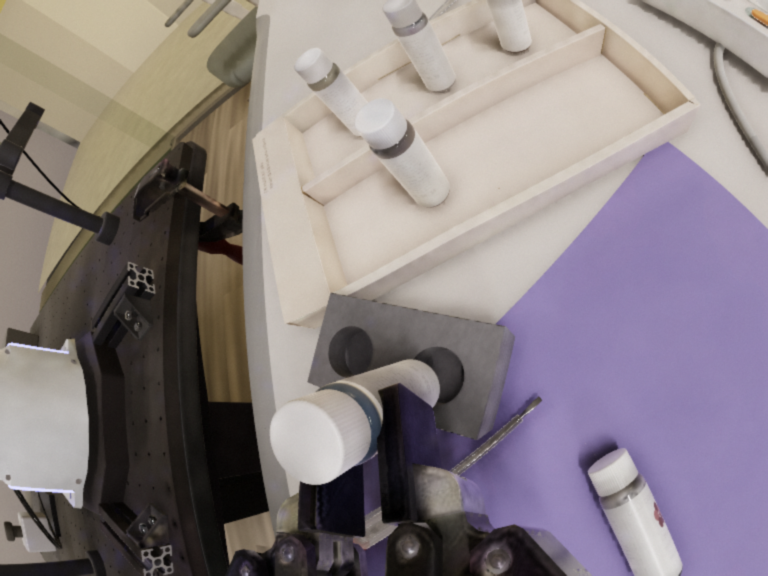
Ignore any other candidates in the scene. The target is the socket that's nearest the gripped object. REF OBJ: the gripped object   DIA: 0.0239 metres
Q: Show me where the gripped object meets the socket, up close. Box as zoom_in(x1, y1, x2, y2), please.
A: zoom_in(230, 250, 470, 490)
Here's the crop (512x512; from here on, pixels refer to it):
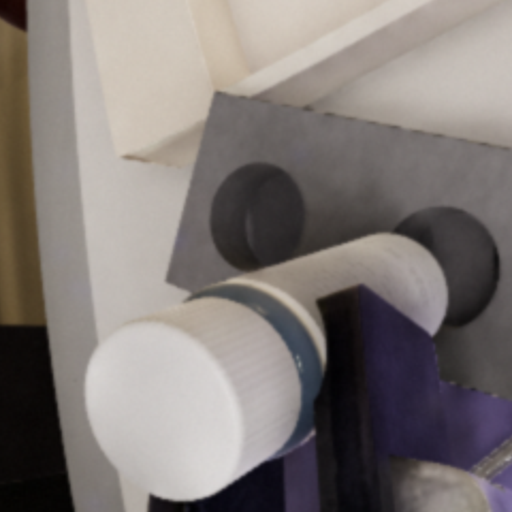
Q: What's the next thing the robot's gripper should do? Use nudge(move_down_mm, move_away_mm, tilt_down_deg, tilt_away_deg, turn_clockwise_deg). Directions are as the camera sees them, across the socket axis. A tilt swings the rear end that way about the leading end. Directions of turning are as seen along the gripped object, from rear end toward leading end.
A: nudge(-4.8, -6.4, -10, 4, 0)
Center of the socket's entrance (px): (438, 268)
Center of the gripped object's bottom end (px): (391, 291)
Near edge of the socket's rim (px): (499, 268)
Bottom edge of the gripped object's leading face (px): (393, 349)
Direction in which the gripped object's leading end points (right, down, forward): [0.39, 0.07, 0.92]
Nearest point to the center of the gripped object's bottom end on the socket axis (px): (423, 267)
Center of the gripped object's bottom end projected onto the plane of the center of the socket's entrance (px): (408, 291)
